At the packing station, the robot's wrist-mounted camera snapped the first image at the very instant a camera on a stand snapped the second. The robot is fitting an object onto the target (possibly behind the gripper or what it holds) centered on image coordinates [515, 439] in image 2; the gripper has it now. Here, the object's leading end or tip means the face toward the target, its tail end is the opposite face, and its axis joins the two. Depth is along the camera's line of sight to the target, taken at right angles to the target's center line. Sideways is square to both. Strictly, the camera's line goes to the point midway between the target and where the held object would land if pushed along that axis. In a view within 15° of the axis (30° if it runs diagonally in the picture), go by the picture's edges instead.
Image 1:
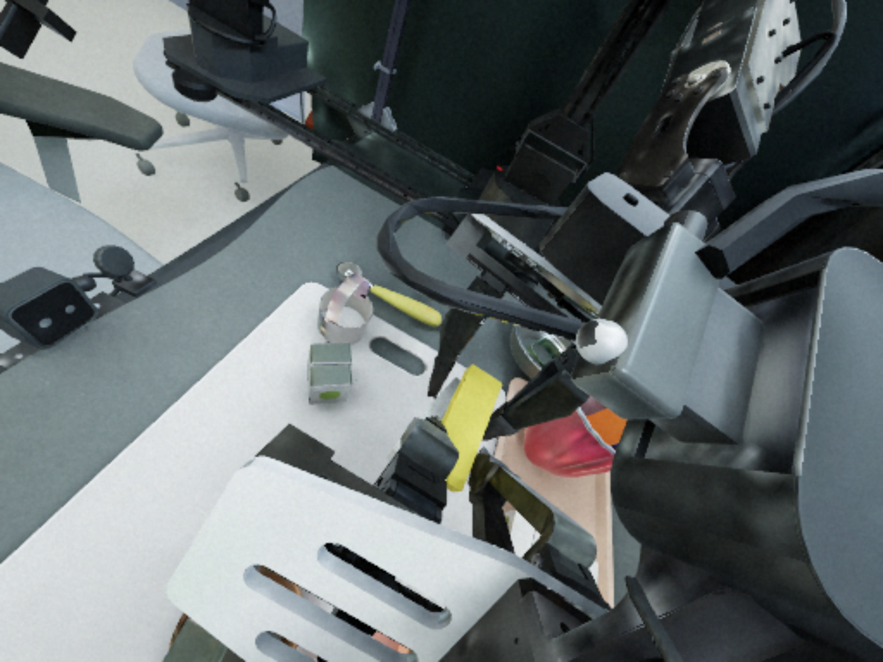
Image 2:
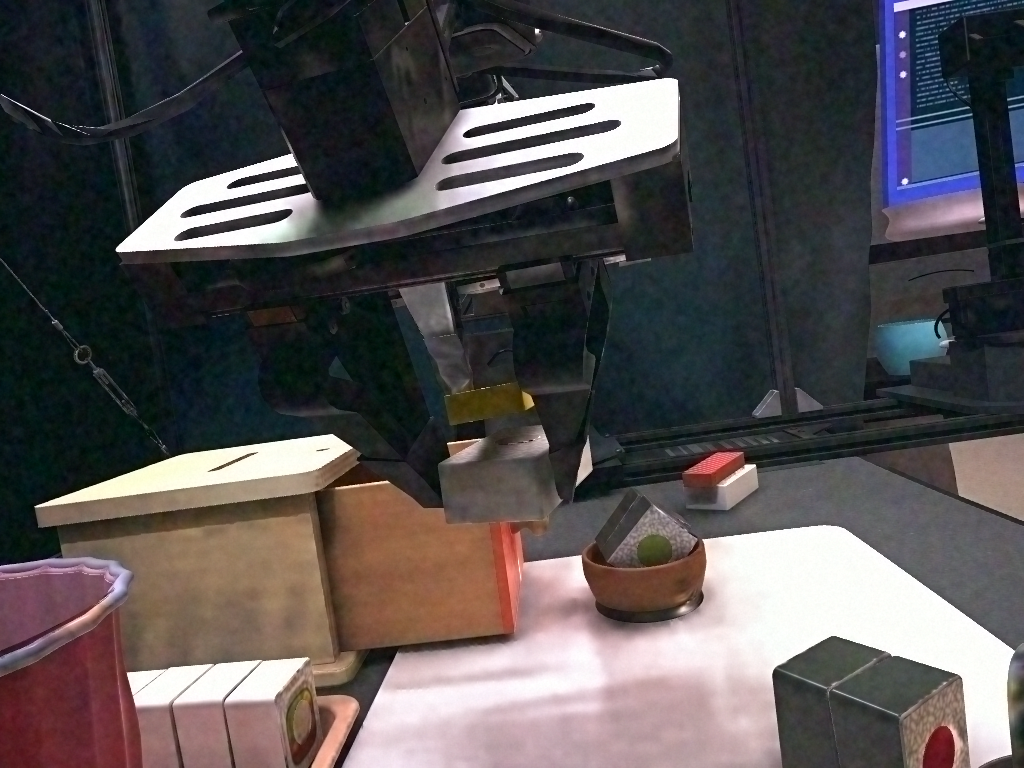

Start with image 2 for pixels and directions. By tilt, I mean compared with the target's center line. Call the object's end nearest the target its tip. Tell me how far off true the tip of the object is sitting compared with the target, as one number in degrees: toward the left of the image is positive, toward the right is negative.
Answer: -3°
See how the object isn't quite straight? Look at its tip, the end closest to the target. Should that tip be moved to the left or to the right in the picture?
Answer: Left
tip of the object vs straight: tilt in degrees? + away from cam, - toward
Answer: -5°
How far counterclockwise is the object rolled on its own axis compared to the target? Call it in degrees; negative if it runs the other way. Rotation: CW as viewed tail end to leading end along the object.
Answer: 13
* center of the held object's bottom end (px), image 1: (460, 424)
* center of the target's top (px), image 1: (449, 427)
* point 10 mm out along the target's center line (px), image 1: (455, 421)
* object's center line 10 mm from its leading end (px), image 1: (468, 420)
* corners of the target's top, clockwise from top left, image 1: (456, 375), (495, 410), (440, 493), (392, 447)
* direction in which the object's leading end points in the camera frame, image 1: [-0.40, 0.47, 0.78]
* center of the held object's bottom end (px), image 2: (502, 412)
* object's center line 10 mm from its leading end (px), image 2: (496, 386)
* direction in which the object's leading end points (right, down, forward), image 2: [0.19, 0.98, 0.00]
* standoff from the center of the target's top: 10.3 mm
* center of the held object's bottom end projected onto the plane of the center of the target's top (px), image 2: (506, 440)
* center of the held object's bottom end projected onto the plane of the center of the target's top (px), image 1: (454, 430)
